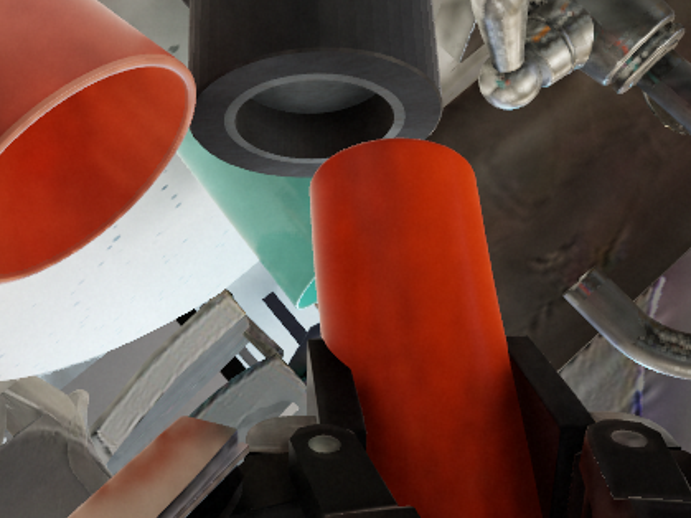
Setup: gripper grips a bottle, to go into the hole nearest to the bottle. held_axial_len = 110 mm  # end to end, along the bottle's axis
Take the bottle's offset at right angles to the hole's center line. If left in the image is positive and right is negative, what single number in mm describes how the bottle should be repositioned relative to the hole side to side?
+15.9 mm
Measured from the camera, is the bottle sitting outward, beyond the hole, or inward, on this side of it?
Inward
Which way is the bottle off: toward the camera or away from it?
Toward the camera, 6.1 mm.
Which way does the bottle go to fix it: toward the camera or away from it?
Away from the camera, 6.1 mm.
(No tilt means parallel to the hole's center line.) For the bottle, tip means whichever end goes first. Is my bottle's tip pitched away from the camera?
Yes.
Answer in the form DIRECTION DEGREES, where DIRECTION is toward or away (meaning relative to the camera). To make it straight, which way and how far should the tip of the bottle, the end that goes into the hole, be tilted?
toward 8
